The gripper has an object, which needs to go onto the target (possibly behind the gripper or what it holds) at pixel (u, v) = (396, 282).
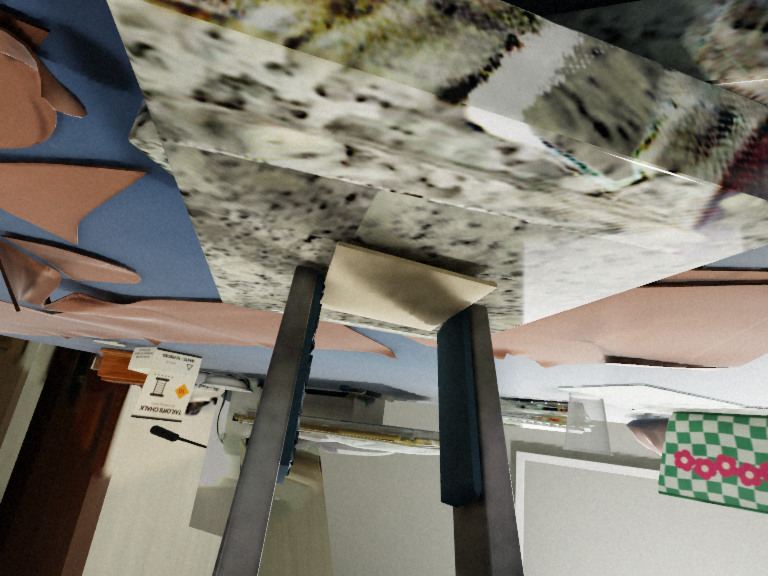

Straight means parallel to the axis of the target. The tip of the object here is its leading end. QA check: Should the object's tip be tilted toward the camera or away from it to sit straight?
The tip should be tilted 2.9° toward the camera.

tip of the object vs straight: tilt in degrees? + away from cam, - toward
+2.9°

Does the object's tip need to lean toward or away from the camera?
It needs to lean toward the camera.

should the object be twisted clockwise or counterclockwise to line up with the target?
clockwise
